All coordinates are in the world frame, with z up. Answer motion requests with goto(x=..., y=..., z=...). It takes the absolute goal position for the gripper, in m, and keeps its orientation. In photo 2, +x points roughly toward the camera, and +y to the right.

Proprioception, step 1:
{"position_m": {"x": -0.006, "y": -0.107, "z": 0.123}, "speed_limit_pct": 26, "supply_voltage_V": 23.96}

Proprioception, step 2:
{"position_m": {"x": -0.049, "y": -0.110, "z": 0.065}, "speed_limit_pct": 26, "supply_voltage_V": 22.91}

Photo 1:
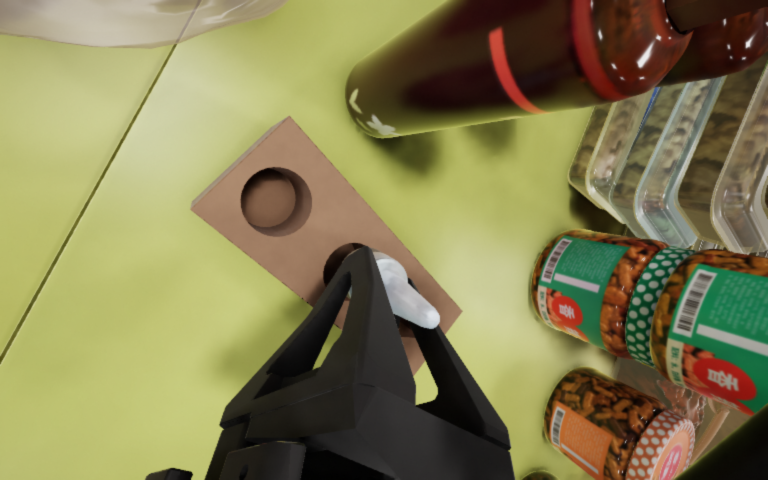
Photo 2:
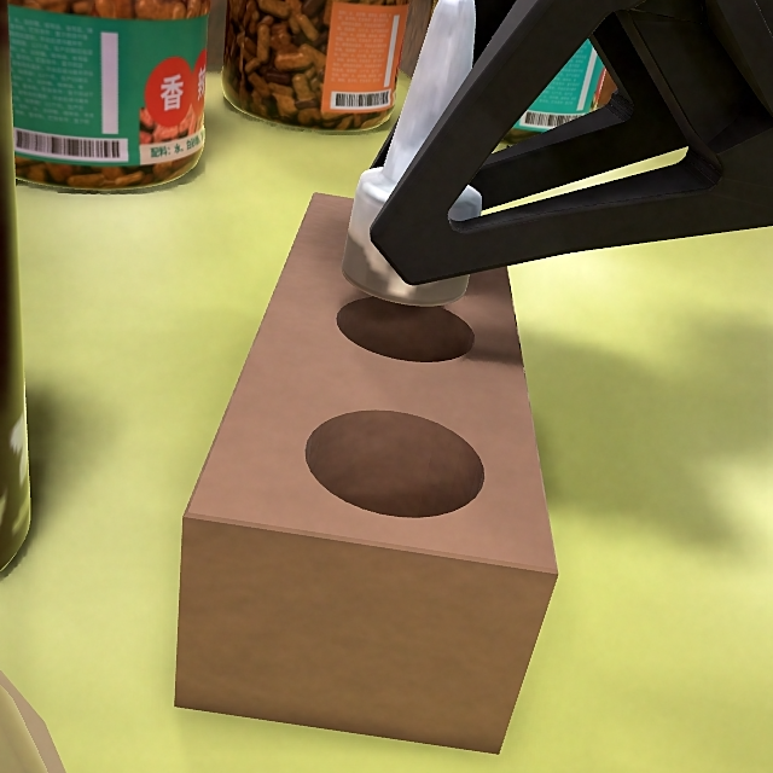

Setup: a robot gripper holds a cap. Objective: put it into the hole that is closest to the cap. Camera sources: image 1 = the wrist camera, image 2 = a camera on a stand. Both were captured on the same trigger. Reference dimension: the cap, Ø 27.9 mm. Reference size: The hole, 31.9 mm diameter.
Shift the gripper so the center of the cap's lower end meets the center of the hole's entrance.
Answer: goto(x=-0.050, y=-0.108, z=0.053)

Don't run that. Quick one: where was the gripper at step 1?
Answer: {"x": -0.006, "y": -0.107, "z": 0.123}

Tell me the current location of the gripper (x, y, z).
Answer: {"x": -0.049, "y": -0.110, "z": 0.065}
